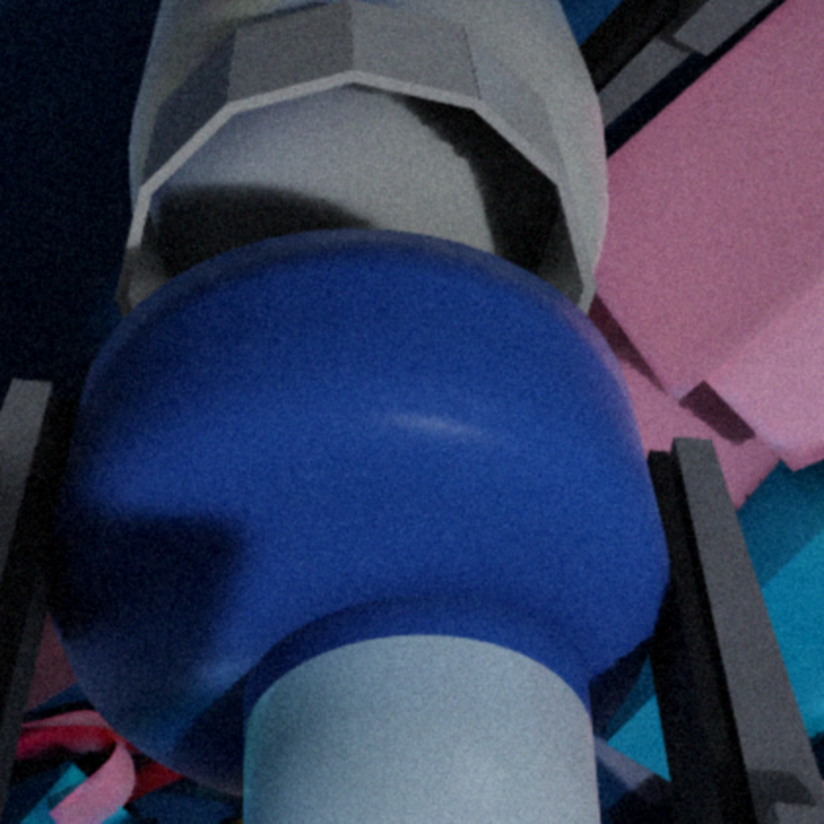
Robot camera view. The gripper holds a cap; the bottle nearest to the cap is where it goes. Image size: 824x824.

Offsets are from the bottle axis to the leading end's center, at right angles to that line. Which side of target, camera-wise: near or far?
Far.
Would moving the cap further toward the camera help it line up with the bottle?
Yes
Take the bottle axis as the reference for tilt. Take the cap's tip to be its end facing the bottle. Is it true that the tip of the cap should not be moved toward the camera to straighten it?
Yes
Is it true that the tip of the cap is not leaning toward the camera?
No
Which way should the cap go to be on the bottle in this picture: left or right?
right
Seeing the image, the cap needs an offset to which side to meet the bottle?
The right
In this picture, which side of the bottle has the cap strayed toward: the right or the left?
It has strayed toward the left.
